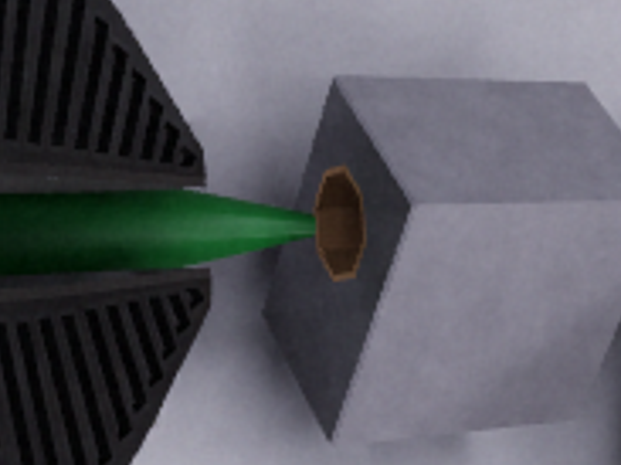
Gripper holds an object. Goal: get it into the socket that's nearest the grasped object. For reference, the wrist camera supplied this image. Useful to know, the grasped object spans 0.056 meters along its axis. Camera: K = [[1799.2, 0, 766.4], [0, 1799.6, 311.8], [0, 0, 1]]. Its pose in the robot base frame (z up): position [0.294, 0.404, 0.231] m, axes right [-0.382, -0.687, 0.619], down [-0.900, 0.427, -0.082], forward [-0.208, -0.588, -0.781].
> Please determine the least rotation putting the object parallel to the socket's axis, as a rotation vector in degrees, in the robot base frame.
[7, -3, 1]

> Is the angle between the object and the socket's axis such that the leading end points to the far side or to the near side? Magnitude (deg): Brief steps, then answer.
If it were straight, the object would be seen about 65° from end-on
It's seen about 73° from end-on
Its tail end leans 73 - 65 = 8° to the far side, so its leading end points to the near side
Final answer: 8° to the near side

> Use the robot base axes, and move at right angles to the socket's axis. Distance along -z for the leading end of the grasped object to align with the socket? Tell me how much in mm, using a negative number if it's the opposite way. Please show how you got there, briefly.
Move toward the bottom of the picture ≈ 0.0 mm, along [-0.92, 0.38, -0.11]
Move to the far side ≈ 0.6 mm, along [0.10, -0.04, -0.99]
z: 0.0 × -0.11 + 0.6 × -0.99 = -0.6 mm
Final answer: 0.6

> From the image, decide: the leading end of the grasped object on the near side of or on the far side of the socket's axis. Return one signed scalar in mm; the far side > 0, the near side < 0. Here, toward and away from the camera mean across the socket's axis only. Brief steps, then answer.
Leading end at [313, 224], socket at [339, 223]
Gap along the axis ≈ 3.6 mm
Pushed straight in, it lands at [341, 224]
Its miss has a component of 2.0 px to the near side
Scale that way ≈ 3.56 px/mm
Offset = 2.0 / 3.56 = 0.6 mm
Final answer: -0.6

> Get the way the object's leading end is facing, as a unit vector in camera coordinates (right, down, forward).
[0.86, -0.06, 0.51]

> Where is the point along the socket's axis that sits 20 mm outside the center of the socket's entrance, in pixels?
[180, 228]
